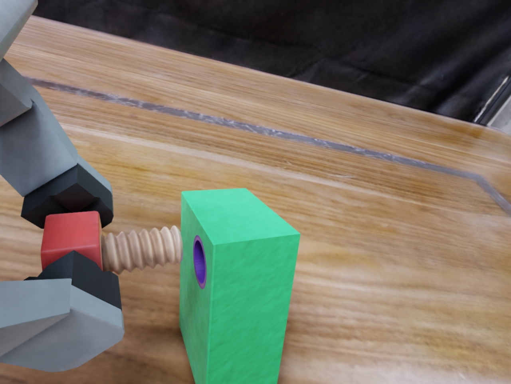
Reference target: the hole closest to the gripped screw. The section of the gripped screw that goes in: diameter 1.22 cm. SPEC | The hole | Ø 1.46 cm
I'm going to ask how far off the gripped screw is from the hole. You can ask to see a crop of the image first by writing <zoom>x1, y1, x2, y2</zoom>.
<zoom>0, 114, 270, 384</zoom>
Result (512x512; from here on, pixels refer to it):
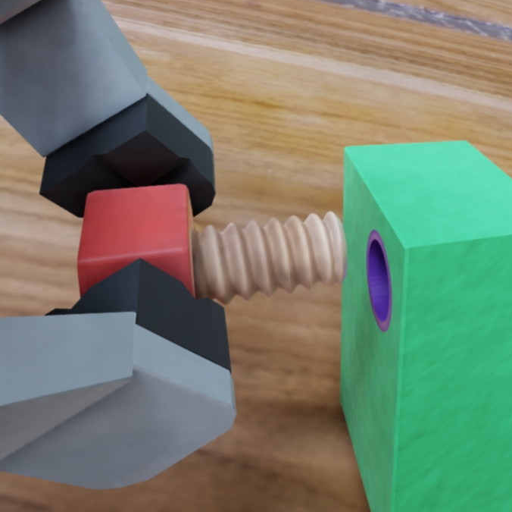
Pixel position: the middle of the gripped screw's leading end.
[340, 247]
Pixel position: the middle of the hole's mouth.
[378, 280]
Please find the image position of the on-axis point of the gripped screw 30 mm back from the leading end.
[126, 278]
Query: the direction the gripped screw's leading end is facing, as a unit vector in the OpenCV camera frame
[0.90, -0.07, 0.44]
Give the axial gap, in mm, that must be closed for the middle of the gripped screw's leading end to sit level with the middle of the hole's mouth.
7.4 mm
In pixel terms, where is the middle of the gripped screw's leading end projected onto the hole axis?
[336, 286]
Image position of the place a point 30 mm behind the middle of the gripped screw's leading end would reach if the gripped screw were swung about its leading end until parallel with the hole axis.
[126, 274]
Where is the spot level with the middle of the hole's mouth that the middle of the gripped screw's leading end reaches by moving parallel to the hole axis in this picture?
[385, 242]
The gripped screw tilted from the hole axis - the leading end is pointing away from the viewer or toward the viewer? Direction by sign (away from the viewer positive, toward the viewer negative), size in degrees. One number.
1
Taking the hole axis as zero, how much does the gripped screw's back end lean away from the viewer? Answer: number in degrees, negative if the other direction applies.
-1
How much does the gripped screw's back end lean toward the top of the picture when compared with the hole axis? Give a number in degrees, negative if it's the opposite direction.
-1
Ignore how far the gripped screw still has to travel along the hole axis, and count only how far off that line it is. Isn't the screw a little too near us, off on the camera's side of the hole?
Yes
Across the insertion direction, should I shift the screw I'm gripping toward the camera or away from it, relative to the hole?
I should shift it away from the camera.
